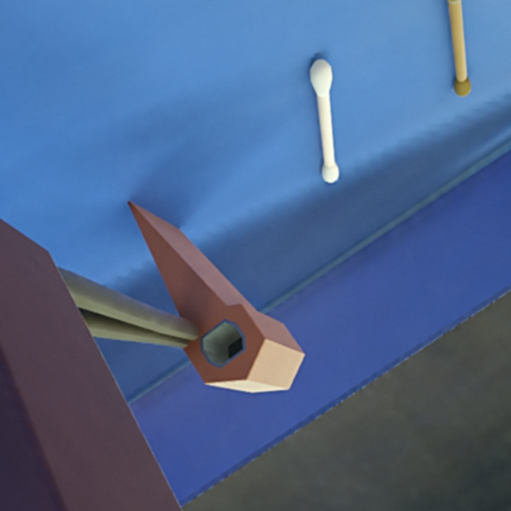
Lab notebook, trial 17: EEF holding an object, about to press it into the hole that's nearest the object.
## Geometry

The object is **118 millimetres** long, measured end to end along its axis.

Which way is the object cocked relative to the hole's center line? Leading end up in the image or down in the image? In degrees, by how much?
Up, 1°

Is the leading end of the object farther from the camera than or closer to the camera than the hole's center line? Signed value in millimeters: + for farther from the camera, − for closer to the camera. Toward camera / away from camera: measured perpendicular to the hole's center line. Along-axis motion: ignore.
8.2

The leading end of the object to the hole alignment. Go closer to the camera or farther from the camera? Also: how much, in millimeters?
Closer, 8.2 mm
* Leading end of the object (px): [185, 333]
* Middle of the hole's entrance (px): [222, 343]
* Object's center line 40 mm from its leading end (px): [101, 312]
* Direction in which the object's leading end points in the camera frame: [0.42, 0.12, 0.90]
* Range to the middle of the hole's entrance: 17.7 cm
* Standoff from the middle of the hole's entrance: 1.6 mm
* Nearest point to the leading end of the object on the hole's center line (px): [220, 342]
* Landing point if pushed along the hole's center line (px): [188, 334]
